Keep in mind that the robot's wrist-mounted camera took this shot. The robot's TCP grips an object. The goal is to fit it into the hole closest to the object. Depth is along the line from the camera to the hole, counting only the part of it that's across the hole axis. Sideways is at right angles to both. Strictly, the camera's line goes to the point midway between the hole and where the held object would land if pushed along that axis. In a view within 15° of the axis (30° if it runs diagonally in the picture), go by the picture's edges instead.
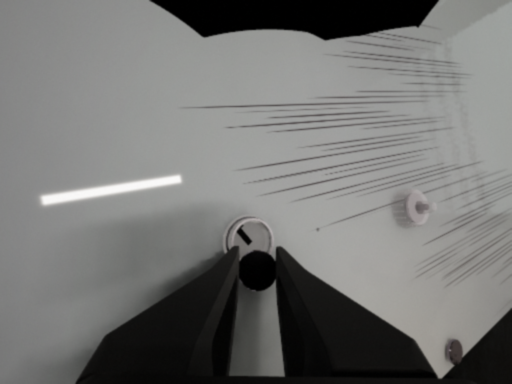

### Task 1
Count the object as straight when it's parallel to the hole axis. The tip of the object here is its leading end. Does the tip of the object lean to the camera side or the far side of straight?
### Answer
It leans to the far side, by 25°.
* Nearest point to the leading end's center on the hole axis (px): (257, 242)
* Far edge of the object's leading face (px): (275, 275)
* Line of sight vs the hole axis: 25 degrees
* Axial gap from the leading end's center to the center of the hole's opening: 5 mm
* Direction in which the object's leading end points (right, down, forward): [0.00, 0.15, 0.99]

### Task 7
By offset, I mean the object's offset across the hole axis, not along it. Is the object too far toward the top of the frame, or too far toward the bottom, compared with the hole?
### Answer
Too far toward the bottom

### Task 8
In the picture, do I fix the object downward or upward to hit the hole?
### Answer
Fix it upward in the picture.
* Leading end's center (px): (257, 269)
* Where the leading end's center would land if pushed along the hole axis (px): (253, 267)
